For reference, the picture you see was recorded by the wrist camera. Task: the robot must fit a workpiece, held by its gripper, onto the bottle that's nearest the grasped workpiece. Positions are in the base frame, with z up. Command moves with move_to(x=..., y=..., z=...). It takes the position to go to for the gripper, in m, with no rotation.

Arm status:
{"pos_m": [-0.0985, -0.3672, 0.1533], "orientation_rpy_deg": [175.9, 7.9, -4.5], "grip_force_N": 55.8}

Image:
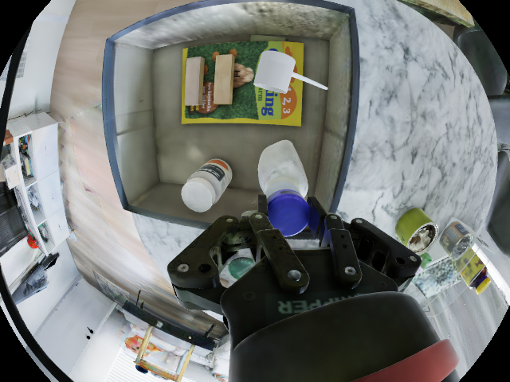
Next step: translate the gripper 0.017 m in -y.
move_to(x=-0.0985, y=-0.3842, z=0.1533)
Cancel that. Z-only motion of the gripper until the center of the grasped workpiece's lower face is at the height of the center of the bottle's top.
move_to(x=-0.0985, y=-0.3672, z=0.1370)
